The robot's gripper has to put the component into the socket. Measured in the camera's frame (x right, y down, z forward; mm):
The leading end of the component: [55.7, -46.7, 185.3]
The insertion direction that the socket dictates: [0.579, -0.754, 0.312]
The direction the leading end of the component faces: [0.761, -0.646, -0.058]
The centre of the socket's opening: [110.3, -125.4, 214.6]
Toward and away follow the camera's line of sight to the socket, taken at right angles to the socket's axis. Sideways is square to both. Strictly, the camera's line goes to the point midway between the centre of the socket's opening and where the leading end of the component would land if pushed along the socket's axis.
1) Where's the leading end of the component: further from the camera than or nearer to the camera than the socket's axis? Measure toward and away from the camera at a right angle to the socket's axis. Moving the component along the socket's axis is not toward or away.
further
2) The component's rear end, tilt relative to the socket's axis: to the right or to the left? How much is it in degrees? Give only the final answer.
14° left
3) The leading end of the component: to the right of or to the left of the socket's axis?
right
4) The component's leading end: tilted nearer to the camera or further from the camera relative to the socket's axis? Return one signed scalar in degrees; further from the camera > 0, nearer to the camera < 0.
-20
